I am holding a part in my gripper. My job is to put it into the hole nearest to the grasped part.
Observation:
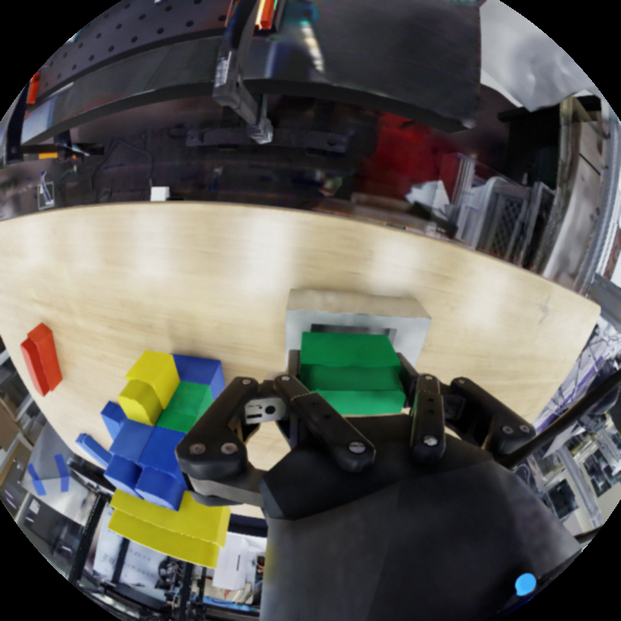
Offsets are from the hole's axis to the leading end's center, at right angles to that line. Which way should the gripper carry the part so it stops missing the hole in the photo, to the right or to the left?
It should carry it to the right.
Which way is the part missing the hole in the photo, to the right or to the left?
It's missing it to the left.
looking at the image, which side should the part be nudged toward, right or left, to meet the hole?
right
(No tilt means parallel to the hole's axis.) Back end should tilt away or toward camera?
away
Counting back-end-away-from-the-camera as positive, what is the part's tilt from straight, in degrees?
-3 degrees
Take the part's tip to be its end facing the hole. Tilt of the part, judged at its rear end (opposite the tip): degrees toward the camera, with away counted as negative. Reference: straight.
3°
